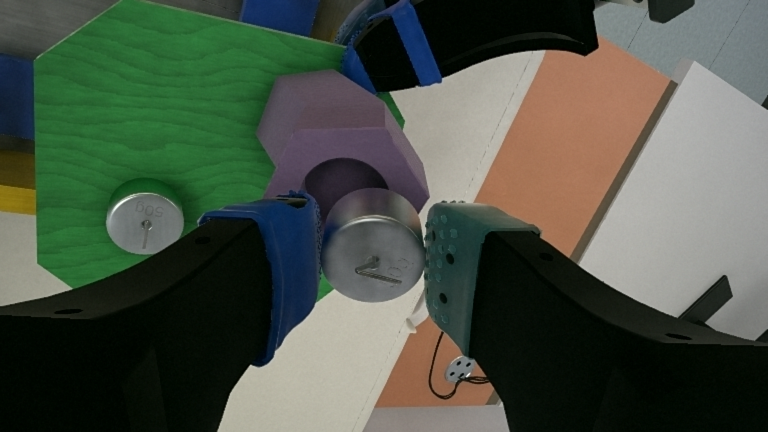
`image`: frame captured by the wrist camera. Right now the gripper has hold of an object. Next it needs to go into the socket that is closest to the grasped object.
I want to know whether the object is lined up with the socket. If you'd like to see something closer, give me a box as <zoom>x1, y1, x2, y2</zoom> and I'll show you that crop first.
<zoom>270, 130, 510, 370</zoom>
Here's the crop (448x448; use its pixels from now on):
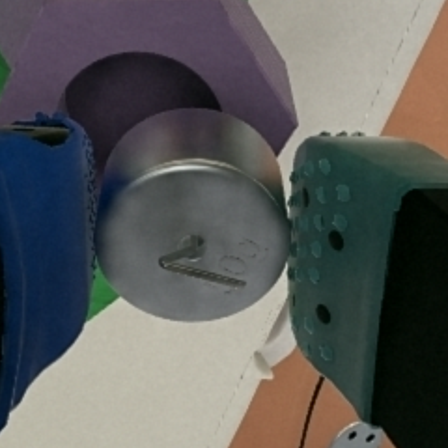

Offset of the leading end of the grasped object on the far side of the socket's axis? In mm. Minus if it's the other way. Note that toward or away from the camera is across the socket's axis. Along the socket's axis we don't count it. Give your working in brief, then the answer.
Leading end at x=192, y=186, socket at x=139, y=131
Gap along the axis ≈ 13.0 mm
Pushed straight in, it lands at x=193, y=143
Its miss has a component of 7.7 px away from the camera
Scale that way ≈ 6.0 px/mm
Offset = 7.7 / 6.0 = 1.3 mm
Answer: +1.3

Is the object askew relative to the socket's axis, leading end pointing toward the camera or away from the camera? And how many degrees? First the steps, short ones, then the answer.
Leading end at x=192, y=186
20 mm back along its center line: x=192, y=272
If it were straight, that would be at x=190, y=268
The difference has a component of 3.4 px away from the camera
At about 7.02 px/mm, that's 3.4 / 7.02 = 0.5 mm
Its rear end leans asin(0.5 / 20) = 1° that way, so its leading end points toward the camera
Answer: Toward, 1°

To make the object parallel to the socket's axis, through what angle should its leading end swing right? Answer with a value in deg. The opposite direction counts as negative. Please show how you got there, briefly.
Leading end at x=192, y=186
20 mm back along its center line: x=192, y=272
If it were straight, that would be at x=190, y=268
The difference has a component of 2.0 px right
At about 8.44 px/mm, that's 2.0 / 8.44 = 0.2 mm
Its rear end leans asin(0.2 / 20) = 1° that way, so its leading end points left
Answer: +1

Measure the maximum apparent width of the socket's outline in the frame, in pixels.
171 px

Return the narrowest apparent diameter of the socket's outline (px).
152 px

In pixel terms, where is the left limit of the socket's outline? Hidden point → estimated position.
x=54, y=124

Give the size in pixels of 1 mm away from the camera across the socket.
6.0

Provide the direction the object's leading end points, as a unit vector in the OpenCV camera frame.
[-0.02, -0.49, 0.87]
